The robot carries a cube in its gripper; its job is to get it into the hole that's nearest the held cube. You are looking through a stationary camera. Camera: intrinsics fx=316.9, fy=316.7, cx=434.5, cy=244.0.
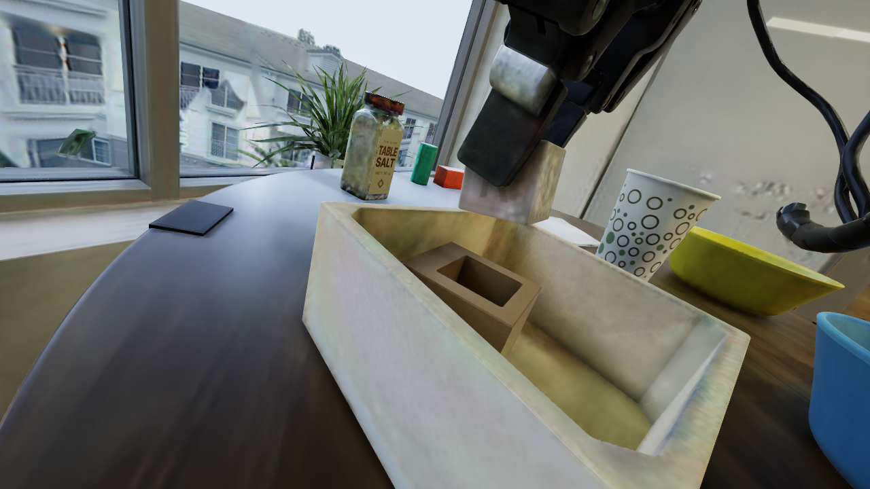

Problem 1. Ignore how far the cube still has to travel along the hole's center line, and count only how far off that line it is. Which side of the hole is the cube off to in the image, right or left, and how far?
Left, 1.0 mm
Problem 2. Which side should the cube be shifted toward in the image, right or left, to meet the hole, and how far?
Right, 1.0 mm
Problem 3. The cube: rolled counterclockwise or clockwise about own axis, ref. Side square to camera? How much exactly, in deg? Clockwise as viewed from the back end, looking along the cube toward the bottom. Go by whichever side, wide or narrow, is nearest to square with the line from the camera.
clockwise, 20°
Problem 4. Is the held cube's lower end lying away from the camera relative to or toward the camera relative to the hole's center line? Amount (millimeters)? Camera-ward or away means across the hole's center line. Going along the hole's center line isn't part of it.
away, 1.2 mm
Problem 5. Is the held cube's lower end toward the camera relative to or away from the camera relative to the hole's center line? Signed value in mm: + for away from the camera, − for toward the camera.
1.2
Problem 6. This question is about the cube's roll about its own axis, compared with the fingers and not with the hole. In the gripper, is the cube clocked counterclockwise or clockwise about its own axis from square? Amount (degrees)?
0°
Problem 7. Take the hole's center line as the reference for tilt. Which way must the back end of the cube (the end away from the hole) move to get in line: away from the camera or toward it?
Toward it
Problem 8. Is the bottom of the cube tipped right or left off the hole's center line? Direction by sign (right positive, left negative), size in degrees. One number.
9
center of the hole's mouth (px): (481, 277)
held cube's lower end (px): (504, 214)
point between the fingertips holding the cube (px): (499, 176)
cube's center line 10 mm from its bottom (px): (509, 191)
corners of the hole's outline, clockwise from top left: (435, 270), (466, 254), (523, 284), (501, 307)
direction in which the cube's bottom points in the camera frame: [-0.15, 0.95, 0.27]
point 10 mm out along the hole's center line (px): (489, 258)
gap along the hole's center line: 30.5 mm
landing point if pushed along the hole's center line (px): (480, 275)
